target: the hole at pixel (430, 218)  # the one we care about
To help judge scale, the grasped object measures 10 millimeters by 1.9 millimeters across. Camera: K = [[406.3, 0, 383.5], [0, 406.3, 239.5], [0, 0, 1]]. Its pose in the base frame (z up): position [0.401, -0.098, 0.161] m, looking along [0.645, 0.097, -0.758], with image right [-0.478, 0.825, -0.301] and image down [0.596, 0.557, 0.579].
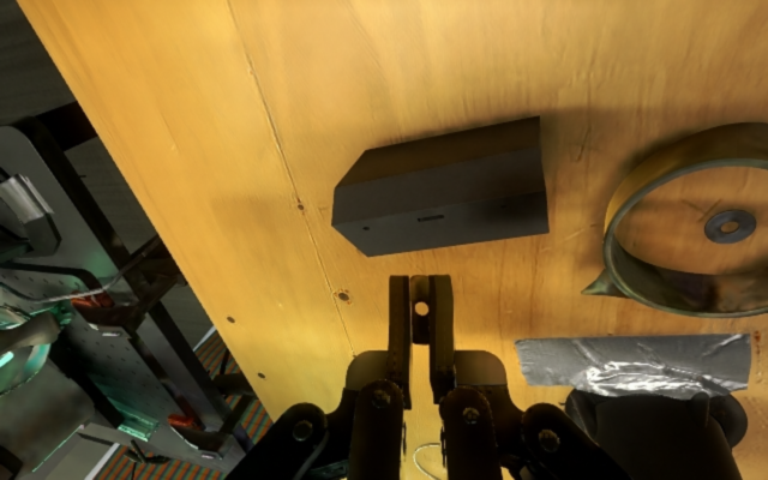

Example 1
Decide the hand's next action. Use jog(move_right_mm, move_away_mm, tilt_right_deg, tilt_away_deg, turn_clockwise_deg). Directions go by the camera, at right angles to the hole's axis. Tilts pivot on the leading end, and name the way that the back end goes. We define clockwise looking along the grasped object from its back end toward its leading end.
jog(4.3, 12.9, 0, 6, -27)

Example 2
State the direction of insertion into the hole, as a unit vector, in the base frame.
[-0.29, -0.45, -0.85]

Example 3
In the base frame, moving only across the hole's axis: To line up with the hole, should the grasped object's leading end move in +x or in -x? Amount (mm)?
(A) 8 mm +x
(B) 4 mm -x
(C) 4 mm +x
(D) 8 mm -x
A

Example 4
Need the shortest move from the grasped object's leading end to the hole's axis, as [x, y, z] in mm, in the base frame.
[7.7, 8.6, -7.2]

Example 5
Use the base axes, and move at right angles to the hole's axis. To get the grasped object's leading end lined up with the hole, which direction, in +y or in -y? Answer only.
+y

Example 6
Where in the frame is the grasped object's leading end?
(421, 275)

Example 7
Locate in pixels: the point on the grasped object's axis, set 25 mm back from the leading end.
(422, 342)

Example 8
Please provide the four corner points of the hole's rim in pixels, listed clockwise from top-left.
(416, 218), (442, 214), (444, 217), (419, 222)

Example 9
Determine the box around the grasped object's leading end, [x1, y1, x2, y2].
[409, 273, 433, 277]

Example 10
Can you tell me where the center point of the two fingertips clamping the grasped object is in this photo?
(421, 290)

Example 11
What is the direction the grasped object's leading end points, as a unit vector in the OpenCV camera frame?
[0.04, -0.86, 0.51]

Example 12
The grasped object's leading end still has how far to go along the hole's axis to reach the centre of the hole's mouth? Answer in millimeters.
31 mm

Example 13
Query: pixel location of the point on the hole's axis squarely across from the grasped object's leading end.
(432, 286)

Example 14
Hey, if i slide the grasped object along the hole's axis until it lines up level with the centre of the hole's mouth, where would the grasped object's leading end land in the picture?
(420, 203)

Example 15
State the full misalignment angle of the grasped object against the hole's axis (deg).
6°
